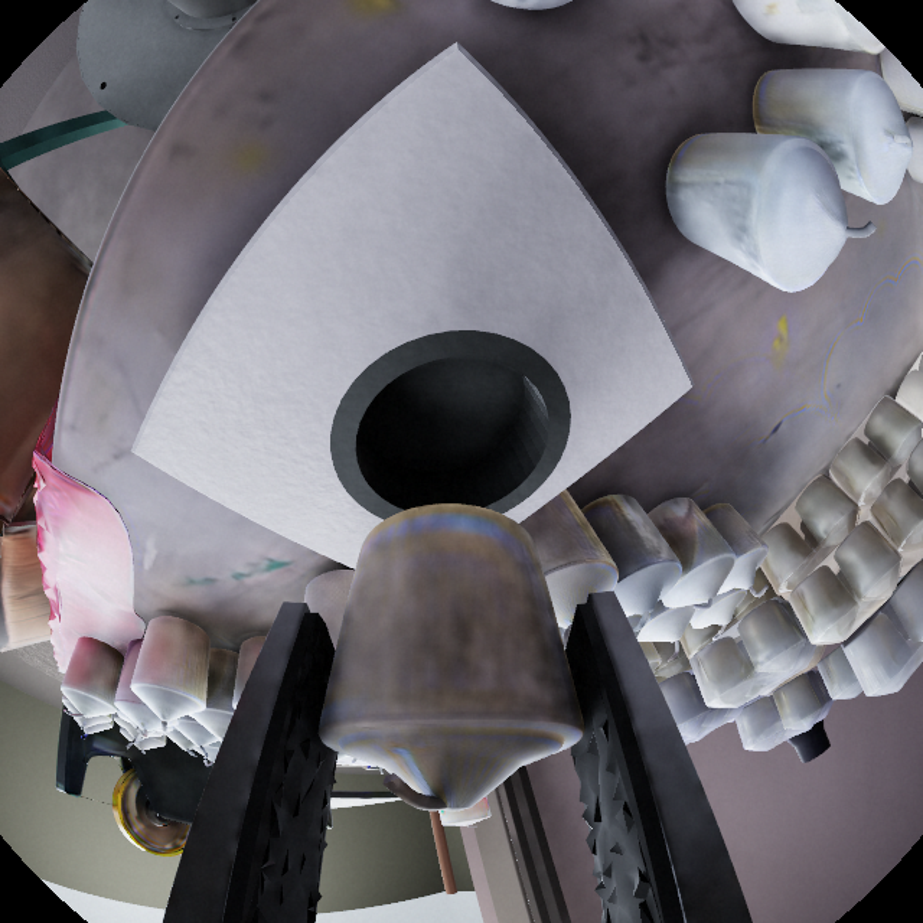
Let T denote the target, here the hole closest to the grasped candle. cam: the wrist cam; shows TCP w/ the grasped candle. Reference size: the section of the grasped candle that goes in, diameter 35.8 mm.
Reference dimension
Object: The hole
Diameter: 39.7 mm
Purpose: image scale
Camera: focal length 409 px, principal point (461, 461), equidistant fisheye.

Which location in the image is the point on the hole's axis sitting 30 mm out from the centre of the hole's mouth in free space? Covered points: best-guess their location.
(492, 568)

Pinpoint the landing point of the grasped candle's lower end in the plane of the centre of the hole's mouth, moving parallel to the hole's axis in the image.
(435, 500)

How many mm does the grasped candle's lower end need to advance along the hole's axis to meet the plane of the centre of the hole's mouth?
16.5 mm

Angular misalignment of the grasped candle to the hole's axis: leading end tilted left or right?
right

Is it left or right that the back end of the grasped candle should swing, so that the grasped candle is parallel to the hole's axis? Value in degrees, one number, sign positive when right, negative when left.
9

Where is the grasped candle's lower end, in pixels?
(448, 558)

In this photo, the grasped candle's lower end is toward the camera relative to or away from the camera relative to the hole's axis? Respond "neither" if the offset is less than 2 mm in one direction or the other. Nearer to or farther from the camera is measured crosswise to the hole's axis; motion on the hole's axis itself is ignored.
away

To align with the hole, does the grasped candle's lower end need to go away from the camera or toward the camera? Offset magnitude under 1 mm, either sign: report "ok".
toward

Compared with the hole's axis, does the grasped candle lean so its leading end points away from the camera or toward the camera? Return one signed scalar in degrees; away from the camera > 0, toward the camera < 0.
3

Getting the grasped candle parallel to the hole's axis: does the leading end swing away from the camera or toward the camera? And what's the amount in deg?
toward, 3°

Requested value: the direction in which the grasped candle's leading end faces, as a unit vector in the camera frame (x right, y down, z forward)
[-0.03, -0.62, 0.78]

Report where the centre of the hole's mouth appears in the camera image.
(455, 447)

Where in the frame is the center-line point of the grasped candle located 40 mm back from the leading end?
(451, 769)
